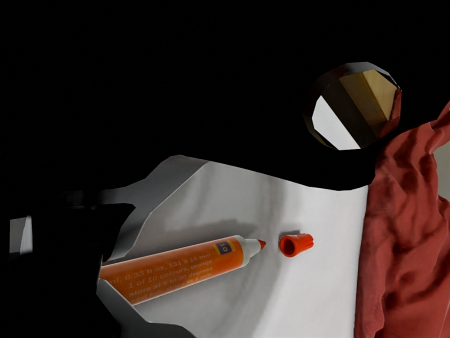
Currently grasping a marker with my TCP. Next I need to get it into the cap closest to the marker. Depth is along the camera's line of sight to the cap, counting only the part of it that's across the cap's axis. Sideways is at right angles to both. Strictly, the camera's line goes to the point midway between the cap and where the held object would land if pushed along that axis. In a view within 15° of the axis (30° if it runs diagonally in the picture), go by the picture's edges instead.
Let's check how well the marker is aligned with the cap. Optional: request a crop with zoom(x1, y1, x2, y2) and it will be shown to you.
zoom(220, 200, 320, 300)
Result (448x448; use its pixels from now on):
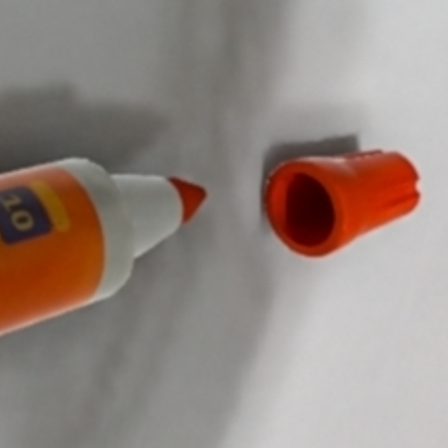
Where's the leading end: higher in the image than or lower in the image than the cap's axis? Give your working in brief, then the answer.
Leading end at (204, 192), cap at (302, 209)
Gap along the axis ≈ 27.8 mm
Pushed straight in, it lands at (317, 163)
Its miss has a component of 40.3 px toward the top of the picture
Scale that way ≈ 6.9 px/mm
Offset = 40.3 / 6.9 = 5.8 mm
So: Higher
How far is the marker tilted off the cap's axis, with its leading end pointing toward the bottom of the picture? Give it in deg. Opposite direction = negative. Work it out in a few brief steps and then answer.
Leading end at (204, 192)
30 mm back along its center line: (37, 241)
If it were straight, that would be at (43, 234)
The difference has a component of 5.0 px toward the bottom of the picture
At about 9.08 px/mm, that's 5.0 / 9.08 = 0.6 mm
Its rear end leans asin(0.6 / 30) = 1° that way, so its leading end points toward the top of the picture
So: -1
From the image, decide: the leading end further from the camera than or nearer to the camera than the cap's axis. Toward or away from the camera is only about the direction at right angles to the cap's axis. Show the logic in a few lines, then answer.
Leading end at (204, 192), cap at (302, 209)
Gap along the axis ≈ 27.8 mm
Pushed straight in, it lands at (317, 163)
Its miss has a component of 29.1 px nearer to the camera
Scale that way ≈ 5.37 px/mm
Offset = 29.1 / 5.37 = 5.4 mm
So: Nearer
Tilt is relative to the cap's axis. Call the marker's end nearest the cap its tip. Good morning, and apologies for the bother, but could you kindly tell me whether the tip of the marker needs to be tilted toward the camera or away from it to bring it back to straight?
Away
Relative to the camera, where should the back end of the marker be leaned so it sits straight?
Toward the camera
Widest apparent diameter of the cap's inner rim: 77 px
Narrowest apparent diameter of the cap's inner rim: 58 px
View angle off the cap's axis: 36°
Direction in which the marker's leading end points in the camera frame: [0.77, 0.02, 0.64]
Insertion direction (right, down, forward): [0.75, 0.06, 0.66]
